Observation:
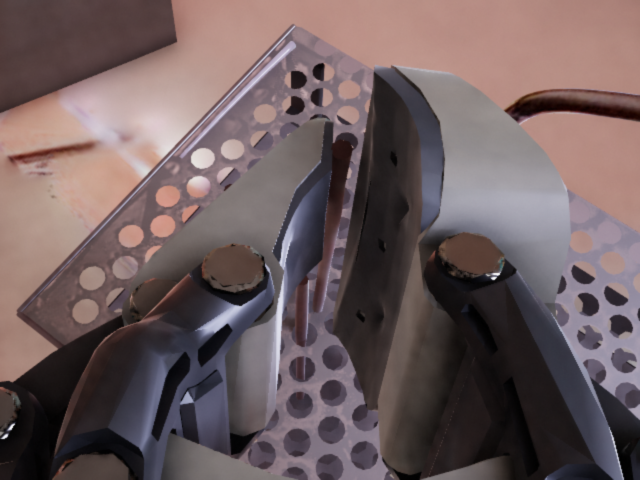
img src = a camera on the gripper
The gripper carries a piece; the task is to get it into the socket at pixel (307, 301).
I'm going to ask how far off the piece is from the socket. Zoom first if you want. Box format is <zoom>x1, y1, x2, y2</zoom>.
<zoom>270, 240, 390, 360</zoom>
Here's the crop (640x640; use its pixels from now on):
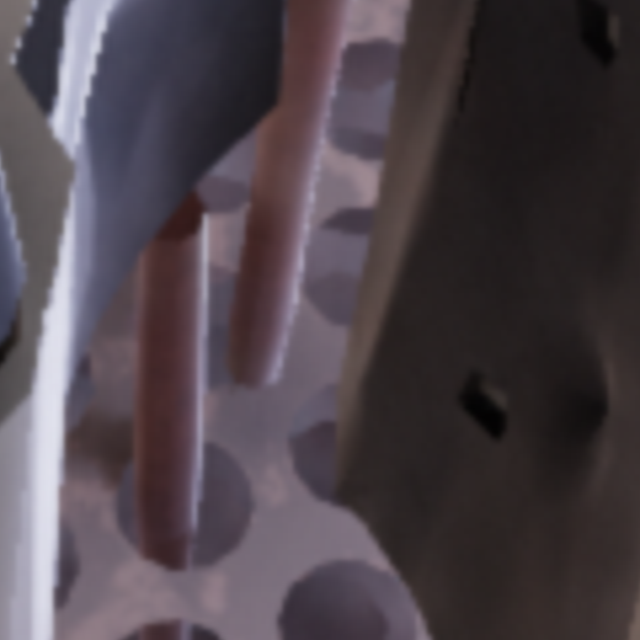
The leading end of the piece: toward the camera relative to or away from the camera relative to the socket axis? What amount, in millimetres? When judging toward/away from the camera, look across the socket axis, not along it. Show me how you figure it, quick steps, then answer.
Lower end at (254, 362), socket at (198, 325)
Gap along the axis ≈ 3.2 mm
Pushed straight in, it lands at (252, 380)
Its miss has a component of 50.8 px toward the camera
Scale that way ≈ 16.1 px/mm
Offset = 50.8 / 16.1 = 3.2 mm
=> toward, 3.2 mm
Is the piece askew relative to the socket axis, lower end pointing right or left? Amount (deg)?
left, 1°
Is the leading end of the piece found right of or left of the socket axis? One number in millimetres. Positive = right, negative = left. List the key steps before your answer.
Lower end at (254, 362), socket at (198, 325)
Gap along the axis ≈ 3.2 mm
Pushed straight in, it lands at (252, 380)
Its miss has a component of 58.0 px right
Scale that way ≈ 17.01 px/mm
Offset = 58.0 / 17.01 = 3.4 mm
=> 3.4
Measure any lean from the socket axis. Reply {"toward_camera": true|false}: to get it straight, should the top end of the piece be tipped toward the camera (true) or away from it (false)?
{"toward_camera": false}
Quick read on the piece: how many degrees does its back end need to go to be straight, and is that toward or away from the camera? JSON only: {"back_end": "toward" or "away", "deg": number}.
{"back_end": "away", "deg": 7}
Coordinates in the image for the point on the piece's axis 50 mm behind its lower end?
(290, 127)
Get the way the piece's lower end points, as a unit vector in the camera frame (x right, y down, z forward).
[-0.04, 0.30, 0.95]
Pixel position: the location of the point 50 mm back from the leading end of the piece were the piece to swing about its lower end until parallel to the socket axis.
(283, 7)
